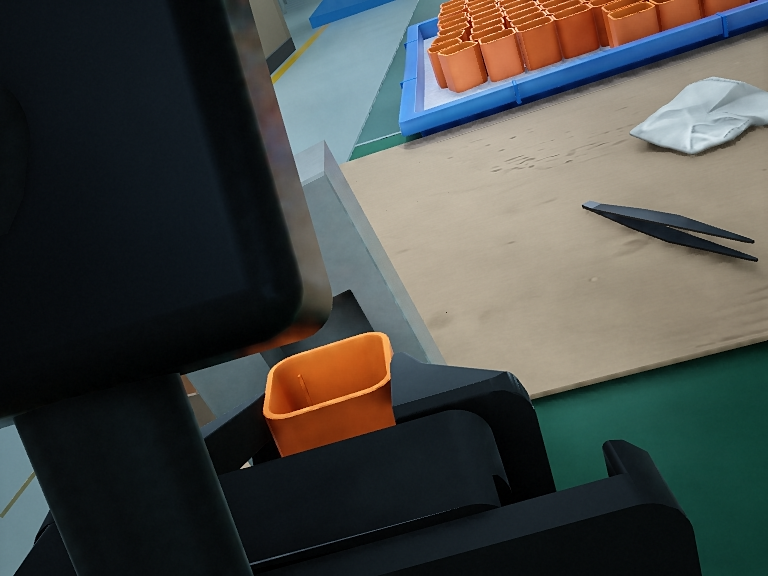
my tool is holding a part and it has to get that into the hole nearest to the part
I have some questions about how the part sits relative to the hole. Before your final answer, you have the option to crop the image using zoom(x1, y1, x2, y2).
zoom(170, 200, 470, 500)
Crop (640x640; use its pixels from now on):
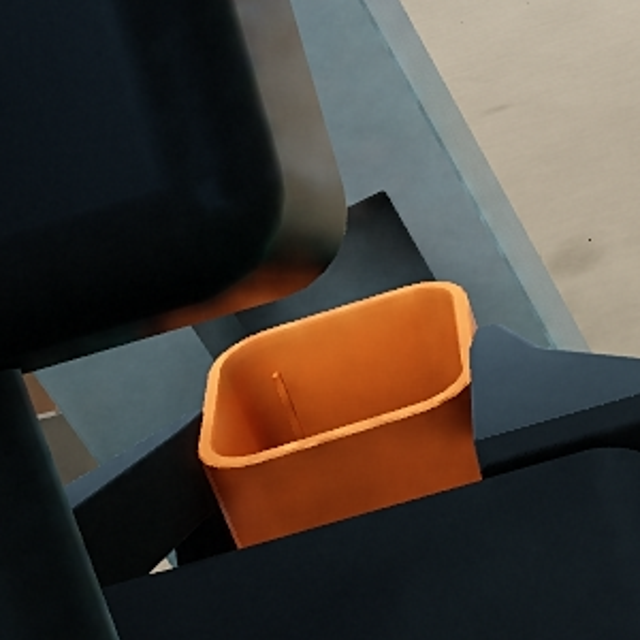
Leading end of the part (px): [381, 427]
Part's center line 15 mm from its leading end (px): [383, 488]
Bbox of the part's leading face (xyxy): [234, 274, 520, 571]
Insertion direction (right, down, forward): [-0.07, -0.41, 0.91]
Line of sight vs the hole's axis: 29°
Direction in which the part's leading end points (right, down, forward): [-0.06, -0.34, 0.94]
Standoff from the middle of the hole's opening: 25.8 mm
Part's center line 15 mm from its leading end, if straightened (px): [384, 496]
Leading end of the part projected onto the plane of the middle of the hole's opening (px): [376, 327]
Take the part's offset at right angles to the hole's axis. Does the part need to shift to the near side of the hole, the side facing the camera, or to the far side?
far
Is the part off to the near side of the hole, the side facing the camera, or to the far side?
near
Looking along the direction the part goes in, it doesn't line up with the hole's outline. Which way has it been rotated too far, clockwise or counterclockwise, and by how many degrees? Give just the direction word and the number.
clockwise 10
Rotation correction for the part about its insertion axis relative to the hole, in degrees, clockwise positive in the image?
-10
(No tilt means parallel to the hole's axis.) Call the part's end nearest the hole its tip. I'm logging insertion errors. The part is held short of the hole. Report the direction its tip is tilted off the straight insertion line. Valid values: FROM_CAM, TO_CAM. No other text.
FROM_CAM
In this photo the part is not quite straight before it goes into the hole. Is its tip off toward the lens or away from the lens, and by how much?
Away from the lens, 4°
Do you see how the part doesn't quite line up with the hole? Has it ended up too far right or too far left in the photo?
It's ended up too far right.
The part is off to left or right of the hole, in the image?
Right
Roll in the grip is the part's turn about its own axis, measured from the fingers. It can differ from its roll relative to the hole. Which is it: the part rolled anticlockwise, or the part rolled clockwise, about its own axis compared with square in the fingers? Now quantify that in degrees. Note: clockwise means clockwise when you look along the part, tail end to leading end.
Anticlockwise, 1°
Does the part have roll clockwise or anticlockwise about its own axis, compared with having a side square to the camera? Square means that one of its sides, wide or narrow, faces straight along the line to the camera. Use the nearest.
Anticlockwise
